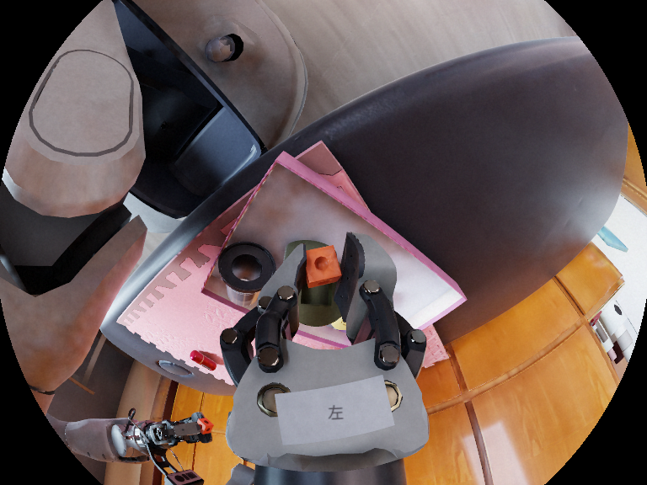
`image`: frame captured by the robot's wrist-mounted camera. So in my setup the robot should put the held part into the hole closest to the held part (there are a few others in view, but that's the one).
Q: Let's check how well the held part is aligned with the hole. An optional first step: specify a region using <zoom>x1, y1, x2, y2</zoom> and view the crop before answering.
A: <zoom>280, 230, 390, 340</zoom>
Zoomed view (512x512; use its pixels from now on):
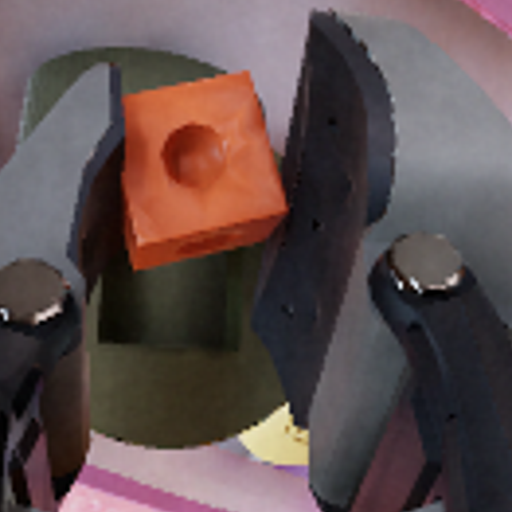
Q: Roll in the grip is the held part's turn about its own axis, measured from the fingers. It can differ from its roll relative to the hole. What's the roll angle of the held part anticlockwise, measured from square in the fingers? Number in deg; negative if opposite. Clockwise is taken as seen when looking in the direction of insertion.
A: 14.5
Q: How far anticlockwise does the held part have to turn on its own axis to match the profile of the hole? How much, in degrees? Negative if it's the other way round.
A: -16.8
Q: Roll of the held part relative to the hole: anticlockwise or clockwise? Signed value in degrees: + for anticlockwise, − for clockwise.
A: 16.8
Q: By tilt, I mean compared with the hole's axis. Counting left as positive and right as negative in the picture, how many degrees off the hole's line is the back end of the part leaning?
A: 5.8°
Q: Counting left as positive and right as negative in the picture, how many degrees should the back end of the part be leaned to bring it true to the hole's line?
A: -5.8°
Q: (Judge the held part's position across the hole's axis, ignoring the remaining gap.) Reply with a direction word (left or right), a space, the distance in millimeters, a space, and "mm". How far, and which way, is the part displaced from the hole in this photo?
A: left 2.1 mm
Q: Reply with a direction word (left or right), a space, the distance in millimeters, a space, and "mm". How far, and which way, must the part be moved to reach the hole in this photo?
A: right 2.1 mm
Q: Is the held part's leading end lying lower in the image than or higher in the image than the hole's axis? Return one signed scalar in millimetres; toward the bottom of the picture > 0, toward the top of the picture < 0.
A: -10.1
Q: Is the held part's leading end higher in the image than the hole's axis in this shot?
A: yes
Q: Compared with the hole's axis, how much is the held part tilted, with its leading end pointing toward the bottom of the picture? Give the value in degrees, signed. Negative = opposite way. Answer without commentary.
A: 2.5
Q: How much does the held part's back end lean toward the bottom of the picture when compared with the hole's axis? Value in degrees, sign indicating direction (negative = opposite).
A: -2.5
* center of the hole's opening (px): [173, 276]
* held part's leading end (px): [183, 191]
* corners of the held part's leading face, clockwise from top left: [102, 141], [231, 114], [265, 240], [133, 271]
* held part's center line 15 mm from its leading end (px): [192, 164]
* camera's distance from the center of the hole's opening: 17.2 cm
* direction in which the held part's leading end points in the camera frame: [-0.10, 0.35, 0.93]
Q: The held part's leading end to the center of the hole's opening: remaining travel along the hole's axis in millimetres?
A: Hard to tell from nearly end-on: roughly 12 to 30 mm. A side view would help.
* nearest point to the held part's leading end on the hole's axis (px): [197, 260]
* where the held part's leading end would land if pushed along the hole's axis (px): [160, 214]
